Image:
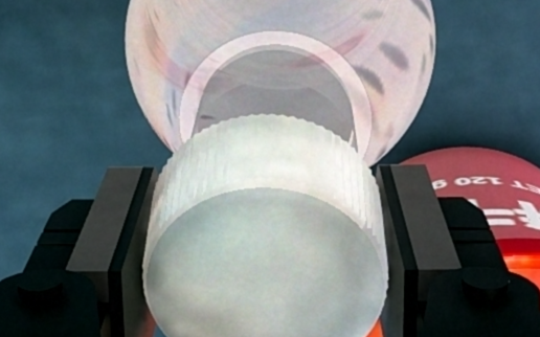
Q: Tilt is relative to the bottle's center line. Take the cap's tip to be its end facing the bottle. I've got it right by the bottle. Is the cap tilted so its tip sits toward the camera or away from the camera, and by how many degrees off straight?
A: Tip toward the camera, 11°
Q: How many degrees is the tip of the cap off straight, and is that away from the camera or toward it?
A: 11°, toward the camera
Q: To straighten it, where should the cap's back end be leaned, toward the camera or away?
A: It should be leaned toward the camera.
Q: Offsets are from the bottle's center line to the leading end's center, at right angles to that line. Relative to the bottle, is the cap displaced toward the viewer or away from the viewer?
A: Away from the viewer
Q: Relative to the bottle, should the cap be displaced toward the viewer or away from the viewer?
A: Toward the viewer
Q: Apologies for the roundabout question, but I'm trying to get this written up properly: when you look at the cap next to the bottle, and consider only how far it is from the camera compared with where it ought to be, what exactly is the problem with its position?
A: It's too far from the camera
